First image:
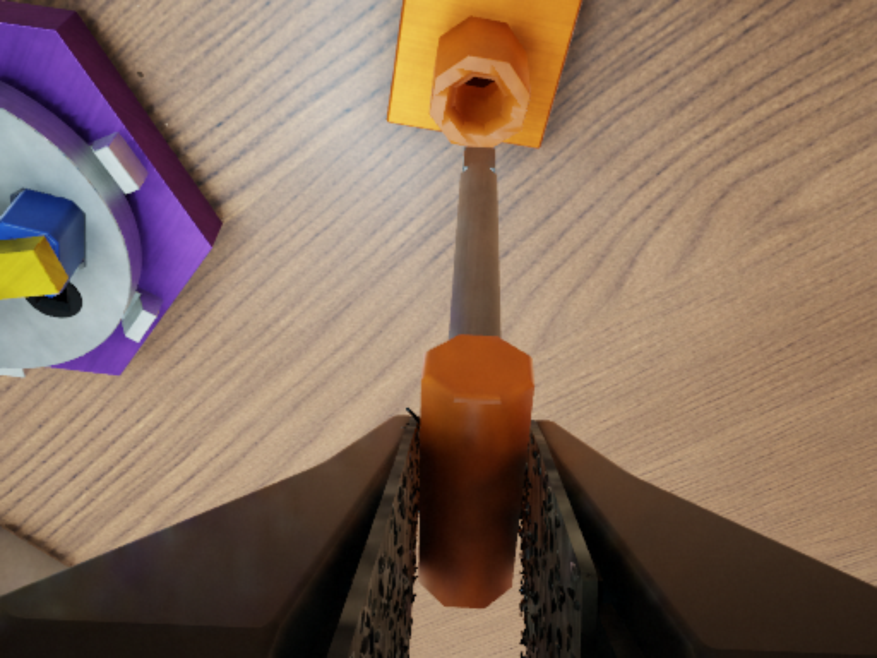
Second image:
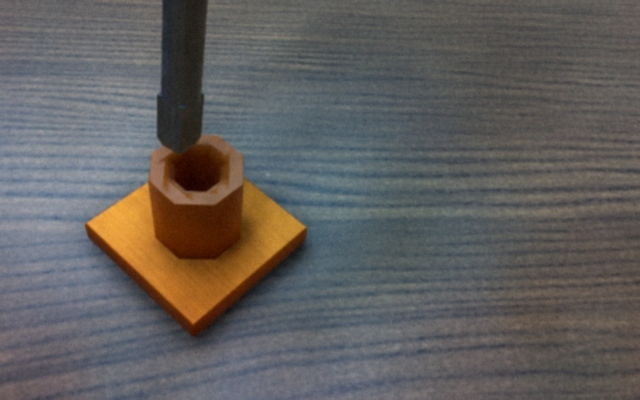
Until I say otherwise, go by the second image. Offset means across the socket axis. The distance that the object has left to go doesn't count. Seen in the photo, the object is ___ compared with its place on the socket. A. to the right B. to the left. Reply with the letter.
B
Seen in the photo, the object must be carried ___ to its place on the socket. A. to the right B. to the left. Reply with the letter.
A
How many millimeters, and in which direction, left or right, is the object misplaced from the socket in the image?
5 mm, left
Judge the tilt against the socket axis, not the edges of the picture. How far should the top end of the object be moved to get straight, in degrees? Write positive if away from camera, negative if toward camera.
-6°
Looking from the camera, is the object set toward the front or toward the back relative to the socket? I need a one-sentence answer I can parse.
It is set toward the front.
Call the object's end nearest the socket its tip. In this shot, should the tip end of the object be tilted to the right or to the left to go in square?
It should be tilted to the right.
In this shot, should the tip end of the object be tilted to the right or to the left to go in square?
It should be tilted to the right.
